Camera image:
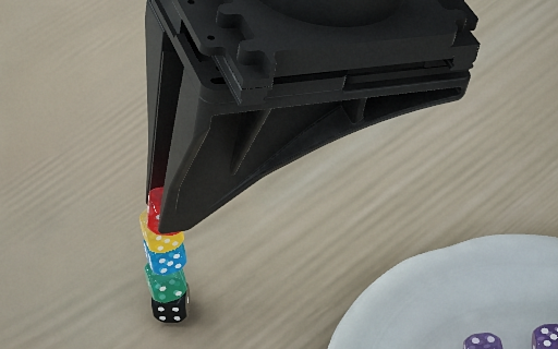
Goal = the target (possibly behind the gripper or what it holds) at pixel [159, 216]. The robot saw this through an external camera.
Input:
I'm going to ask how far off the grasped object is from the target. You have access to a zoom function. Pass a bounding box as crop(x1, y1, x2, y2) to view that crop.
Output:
crop(100, 180, 210, 290)
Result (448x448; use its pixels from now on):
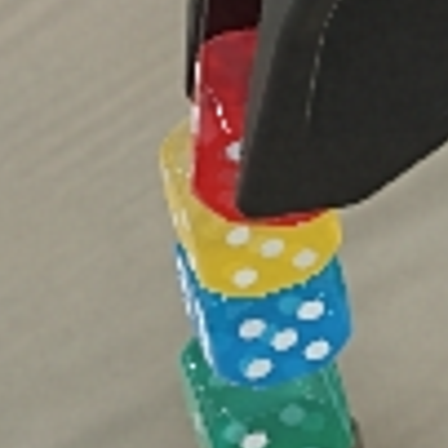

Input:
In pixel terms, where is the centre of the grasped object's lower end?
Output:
[263, 179]

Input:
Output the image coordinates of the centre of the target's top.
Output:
[241, 147]

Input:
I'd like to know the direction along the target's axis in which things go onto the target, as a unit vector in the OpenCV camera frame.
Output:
[0.04, 0.69, 0.72]

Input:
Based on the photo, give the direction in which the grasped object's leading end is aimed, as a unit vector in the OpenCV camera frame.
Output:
[-0.15, 0.75, 0.65]

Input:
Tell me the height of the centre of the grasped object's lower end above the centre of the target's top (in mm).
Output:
2.0

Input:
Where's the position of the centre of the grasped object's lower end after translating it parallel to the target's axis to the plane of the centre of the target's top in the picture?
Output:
[265, 193]

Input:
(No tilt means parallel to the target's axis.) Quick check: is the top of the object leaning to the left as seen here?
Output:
No.

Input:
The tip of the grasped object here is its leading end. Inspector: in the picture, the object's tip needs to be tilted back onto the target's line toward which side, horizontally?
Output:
Right

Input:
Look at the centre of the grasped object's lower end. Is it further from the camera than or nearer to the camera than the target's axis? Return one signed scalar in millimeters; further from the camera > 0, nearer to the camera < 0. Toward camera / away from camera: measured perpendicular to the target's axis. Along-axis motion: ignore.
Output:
-6.3

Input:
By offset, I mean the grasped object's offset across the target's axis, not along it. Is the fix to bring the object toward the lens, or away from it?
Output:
Away from the lens, 6.3 mm.
